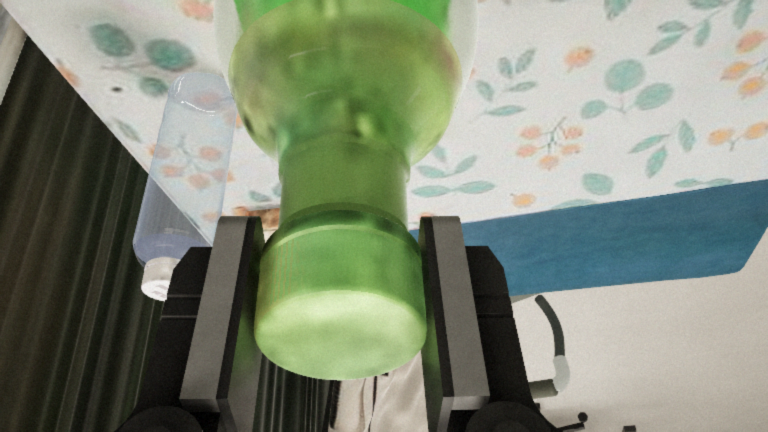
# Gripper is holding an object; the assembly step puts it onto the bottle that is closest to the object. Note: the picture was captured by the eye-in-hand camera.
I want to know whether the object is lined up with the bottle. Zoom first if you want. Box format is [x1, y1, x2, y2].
[220, 150, 470, 400]
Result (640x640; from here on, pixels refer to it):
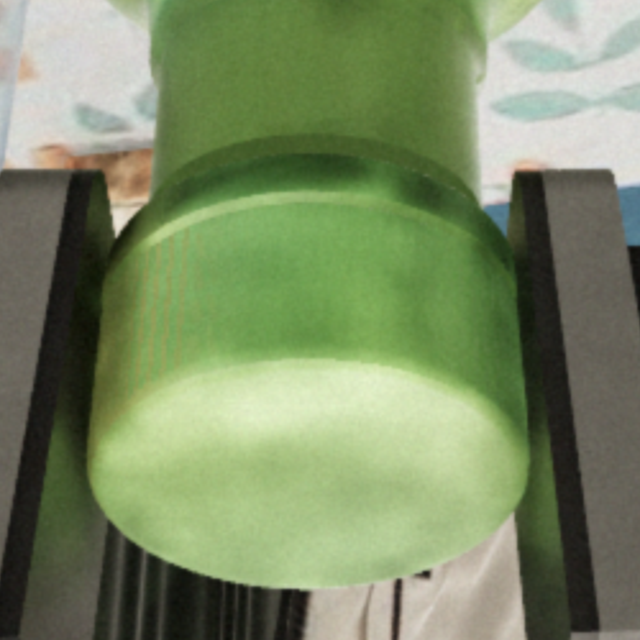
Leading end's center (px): [313, 290]
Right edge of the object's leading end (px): [518, 293]
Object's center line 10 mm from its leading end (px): [311, 404]
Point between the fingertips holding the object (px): [311, 316]
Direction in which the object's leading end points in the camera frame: [-0.03, -0.74, 0.67]
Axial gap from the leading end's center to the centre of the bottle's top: 5 mm
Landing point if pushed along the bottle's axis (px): [314, 231]
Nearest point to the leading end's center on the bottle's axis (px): [314, 288]
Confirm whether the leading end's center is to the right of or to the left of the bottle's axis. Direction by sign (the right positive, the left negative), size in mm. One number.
0
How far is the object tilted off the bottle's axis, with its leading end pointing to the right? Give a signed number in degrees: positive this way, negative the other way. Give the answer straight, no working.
-1
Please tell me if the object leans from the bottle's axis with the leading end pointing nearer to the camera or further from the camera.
Further
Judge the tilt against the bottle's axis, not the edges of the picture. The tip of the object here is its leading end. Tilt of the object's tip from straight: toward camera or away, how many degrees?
Away, 9°
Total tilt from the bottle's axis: 9°
